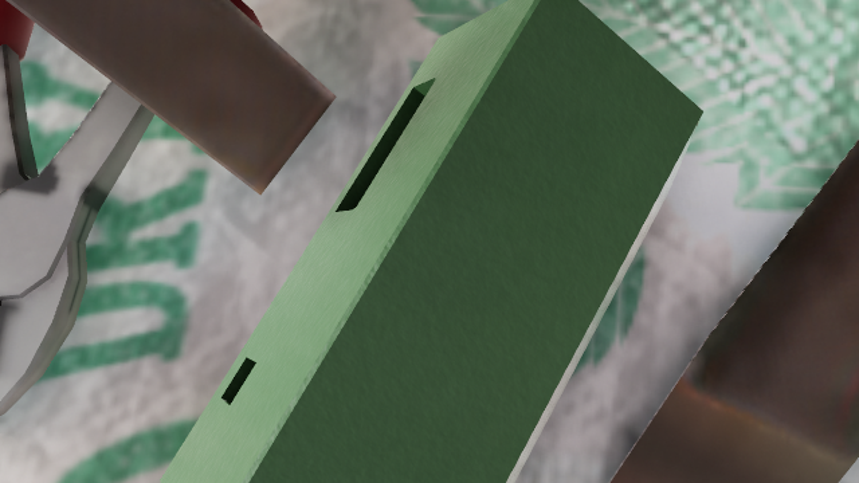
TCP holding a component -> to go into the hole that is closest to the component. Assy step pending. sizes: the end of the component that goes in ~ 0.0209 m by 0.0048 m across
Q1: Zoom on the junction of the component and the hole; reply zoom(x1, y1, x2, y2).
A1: zoom(90, 0, 570, 480)
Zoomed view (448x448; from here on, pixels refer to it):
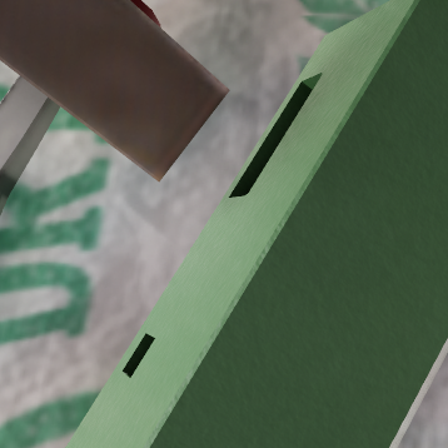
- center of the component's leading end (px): (193,135)
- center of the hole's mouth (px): (275,135)
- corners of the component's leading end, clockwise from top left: (225,90), (232,92), (160,183), (155,178)
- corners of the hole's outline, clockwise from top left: (301,81), (324,71), (246,195), (228,197)
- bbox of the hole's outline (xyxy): [228, 71, 324, 197]
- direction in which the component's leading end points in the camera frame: [0.70, 0.58, 0.41]
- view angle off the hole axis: 76.7°

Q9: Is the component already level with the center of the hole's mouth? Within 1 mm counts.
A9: no
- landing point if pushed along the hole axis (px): (245,172)
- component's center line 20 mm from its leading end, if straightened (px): (97,68)
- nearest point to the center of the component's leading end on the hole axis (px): (223,96)

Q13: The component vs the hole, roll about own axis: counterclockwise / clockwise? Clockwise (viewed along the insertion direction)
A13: clockwise

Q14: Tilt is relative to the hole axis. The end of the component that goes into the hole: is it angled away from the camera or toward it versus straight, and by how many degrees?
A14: Away from the camera, 5.0°

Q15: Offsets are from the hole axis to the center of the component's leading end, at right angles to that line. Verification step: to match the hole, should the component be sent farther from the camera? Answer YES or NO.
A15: NO

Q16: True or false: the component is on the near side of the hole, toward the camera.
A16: False

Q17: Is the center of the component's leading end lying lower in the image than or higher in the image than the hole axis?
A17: lower

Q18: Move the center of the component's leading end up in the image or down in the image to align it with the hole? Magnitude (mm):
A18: up, 8.7 mm

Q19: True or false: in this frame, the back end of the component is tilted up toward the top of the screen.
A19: True
